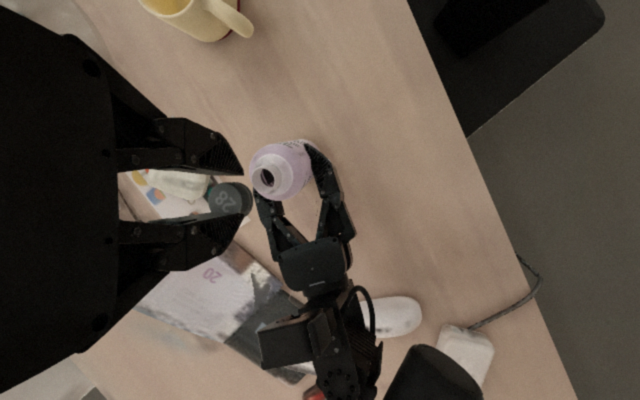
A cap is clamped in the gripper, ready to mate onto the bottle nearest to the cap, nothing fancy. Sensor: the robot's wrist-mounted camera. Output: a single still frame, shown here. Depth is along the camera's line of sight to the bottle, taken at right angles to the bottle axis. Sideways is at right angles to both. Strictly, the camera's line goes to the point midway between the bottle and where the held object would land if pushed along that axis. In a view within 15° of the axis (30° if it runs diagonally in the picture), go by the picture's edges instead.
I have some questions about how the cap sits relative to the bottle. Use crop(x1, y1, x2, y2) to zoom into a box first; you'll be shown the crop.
crop(210, 140, 310, 240)
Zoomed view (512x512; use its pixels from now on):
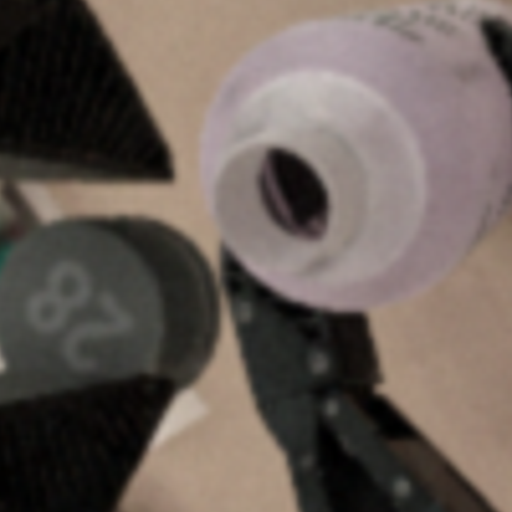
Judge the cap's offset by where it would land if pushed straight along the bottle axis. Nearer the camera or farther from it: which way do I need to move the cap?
Nearer the camera.
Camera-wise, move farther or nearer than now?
Nearer
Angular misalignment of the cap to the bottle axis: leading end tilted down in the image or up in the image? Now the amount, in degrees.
14° down
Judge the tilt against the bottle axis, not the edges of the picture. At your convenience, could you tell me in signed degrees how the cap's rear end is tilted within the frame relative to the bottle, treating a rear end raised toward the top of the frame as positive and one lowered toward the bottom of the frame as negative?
+14°
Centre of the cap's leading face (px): [136, 311]
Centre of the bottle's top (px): [273, 206]
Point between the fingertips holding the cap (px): [102, 311]
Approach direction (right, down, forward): [0.15, -0.28, 0.95]
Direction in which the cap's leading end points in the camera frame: [0.20, -0.04, 0.98]
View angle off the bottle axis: 25°
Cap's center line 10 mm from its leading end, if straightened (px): [105, 329]
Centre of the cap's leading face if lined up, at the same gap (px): [200, 245]
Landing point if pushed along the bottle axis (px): [216, 264]
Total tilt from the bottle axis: 14°
